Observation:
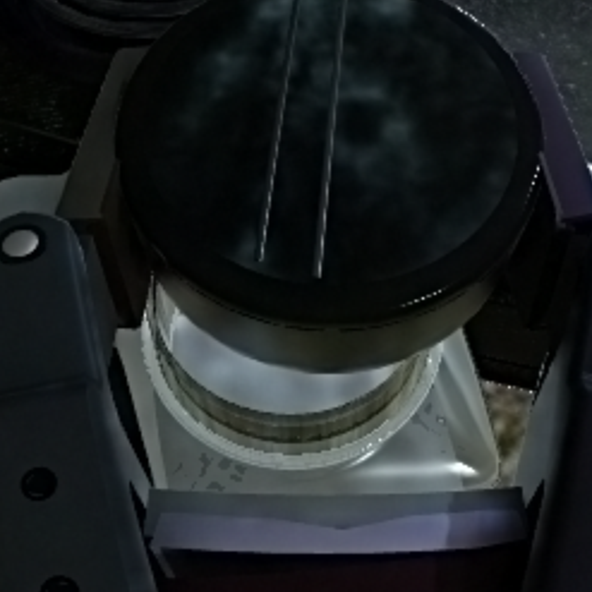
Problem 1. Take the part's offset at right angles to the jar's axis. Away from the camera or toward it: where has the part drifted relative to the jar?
Away from it
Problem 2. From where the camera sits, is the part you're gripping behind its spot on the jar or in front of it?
Behind
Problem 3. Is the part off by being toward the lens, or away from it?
Away from the lens, 3.9 mm.
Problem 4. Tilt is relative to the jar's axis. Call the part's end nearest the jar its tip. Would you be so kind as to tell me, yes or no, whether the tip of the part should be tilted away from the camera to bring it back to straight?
No
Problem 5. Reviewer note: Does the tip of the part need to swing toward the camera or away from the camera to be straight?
The tip needs to swing 2° toward the camera.
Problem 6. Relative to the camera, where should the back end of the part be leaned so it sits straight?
Away from the camera
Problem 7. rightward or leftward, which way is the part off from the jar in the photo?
rightward
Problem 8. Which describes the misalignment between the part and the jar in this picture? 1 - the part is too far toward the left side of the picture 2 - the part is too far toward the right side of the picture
2
